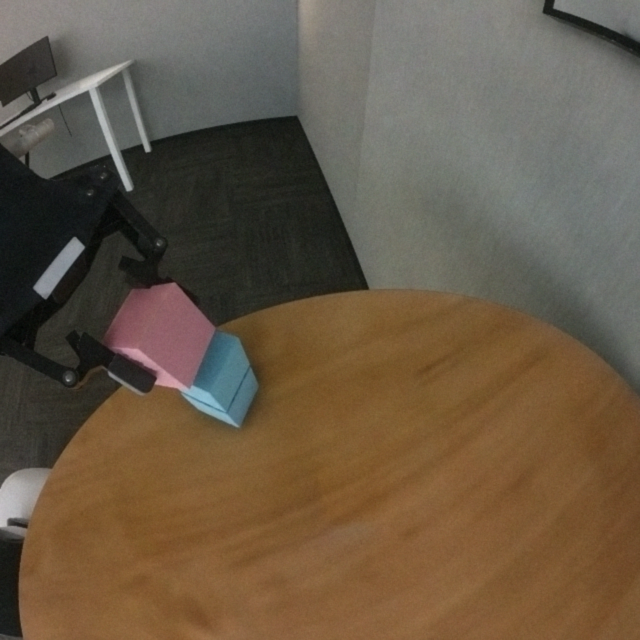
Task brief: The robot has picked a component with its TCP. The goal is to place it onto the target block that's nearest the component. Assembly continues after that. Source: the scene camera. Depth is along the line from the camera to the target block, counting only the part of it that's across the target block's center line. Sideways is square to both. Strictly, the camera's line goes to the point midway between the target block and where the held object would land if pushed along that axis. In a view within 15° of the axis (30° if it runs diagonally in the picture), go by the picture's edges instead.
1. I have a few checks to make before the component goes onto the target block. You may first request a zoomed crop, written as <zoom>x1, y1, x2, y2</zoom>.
<zoom>100, 260, 280, 440</zoom>
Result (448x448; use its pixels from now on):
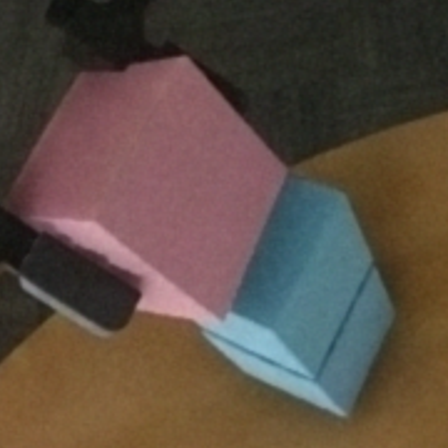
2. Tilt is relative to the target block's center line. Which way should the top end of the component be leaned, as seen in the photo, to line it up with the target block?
Right
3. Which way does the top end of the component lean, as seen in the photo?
Left
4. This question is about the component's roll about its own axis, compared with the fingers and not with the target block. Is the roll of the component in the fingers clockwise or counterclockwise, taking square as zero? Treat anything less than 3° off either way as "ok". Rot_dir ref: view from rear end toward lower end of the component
counterclockwise
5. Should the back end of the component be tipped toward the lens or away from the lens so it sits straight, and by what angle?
Toward the lens, 18°
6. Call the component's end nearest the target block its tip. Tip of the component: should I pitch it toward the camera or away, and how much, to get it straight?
Away, 18°
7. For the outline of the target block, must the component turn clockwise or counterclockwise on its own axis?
clockwise
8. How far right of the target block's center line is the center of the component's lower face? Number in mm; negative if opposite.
-7.4
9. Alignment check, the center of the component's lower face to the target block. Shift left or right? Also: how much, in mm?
right, 7.4 mm
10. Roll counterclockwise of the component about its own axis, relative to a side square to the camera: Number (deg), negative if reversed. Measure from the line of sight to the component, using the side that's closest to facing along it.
24
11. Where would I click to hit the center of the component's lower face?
(198, 240)
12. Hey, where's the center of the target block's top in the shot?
(241, 231)
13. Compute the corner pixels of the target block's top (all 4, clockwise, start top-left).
(218, 143), (347, 191), (270, 333), (140, 270)
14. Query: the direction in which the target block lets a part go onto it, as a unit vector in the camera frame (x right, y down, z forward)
[-0.02, 0.54, 0.84]
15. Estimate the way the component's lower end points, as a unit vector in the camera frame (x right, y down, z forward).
[0.31, 0.59, 0.74]
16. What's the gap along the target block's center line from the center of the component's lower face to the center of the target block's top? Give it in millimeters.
7.2 mm
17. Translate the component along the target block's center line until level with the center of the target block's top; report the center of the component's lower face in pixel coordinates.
(212, 257)
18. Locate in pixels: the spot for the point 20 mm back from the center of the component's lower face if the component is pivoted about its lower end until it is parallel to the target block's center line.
(153, 183)
